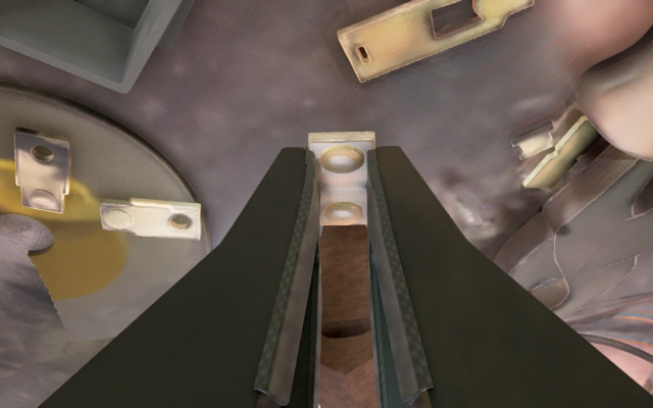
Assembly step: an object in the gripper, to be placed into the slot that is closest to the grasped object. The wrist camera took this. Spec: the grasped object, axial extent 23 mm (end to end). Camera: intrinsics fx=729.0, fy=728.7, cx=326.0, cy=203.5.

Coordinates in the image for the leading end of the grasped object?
(343, 223)
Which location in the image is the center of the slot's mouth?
(345, 328)
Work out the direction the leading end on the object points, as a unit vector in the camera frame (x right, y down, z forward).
[0.03, 0.55, 0.84]
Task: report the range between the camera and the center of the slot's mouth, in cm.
14.2 cm
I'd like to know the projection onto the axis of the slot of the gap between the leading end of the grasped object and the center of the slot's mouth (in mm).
25 mm
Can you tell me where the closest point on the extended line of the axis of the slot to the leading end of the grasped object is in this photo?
(320, 244)
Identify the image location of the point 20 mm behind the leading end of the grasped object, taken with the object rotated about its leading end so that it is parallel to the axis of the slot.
(321, 135)
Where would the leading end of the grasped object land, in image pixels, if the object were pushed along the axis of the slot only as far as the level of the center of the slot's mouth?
(365, 309)
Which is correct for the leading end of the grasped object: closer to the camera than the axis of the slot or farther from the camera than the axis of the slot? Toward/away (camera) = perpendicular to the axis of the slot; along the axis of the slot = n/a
Farther
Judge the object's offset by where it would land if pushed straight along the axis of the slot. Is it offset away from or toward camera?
Away
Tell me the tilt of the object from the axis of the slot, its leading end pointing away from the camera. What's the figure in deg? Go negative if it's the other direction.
+13
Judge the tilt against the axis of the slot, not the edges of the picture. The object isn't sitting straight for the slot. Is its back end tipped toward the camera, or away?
Toward
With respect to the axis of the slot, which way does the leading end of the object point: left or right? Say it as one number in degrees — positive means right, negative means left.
-6
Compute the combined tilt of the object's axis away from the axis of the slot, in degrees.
15°
